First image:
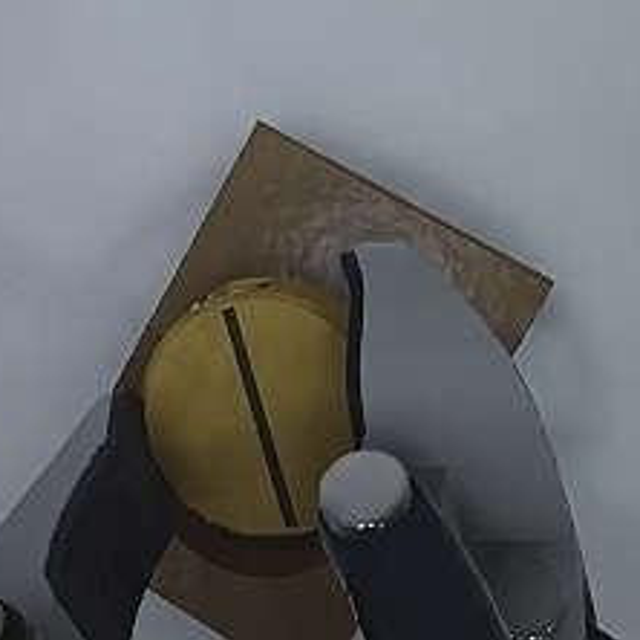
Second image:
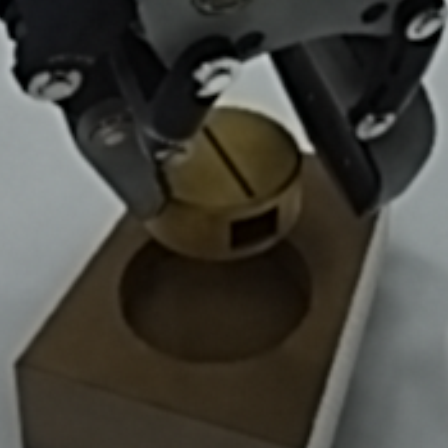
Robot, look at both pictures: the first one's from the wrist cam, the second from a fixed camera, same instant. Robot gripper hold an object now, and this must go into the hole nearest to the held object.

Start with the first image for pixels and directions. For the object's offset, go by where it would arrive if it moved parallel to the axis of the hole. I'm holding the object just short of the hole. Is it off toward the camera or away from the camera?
It's off toward the camera.
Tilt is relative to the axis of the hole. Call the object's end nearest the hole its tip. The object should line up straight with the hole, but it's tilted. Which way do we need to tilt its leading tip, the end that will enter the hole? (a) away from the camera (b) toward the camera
a
